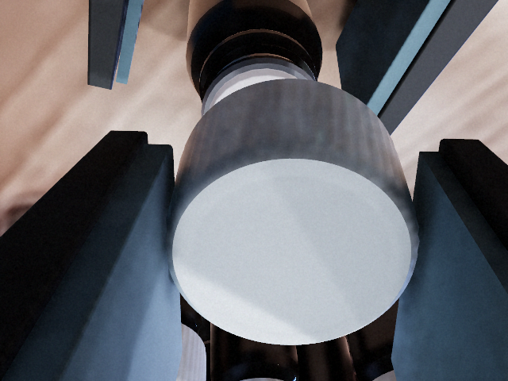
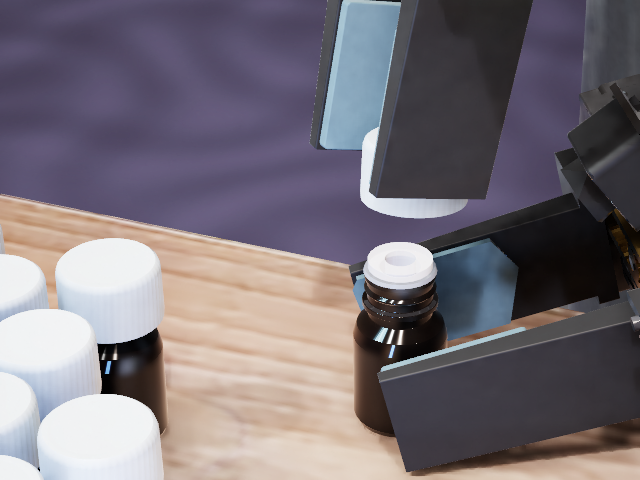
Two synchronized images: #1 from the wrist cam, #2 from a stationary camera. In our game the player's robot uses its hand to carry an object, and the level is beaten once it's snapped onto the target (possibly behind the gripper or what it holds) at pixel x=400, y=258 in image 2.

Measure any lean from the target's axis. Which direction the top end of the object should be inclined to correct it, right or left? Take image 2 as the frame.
It should be inclined to the left.
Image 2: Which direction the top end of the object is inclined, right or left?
It is inclined to the right.
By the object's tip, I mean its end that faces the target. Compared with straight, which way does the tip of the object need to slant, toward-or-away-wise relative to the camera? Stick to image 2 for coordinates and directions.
Away from the camera
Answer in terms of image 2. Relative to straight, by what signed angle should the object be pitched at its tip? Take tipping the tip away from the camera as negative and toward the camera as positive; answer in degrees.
-7°
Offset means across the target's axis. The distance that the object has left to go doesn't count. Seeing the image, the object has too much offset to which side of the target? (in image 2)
The right
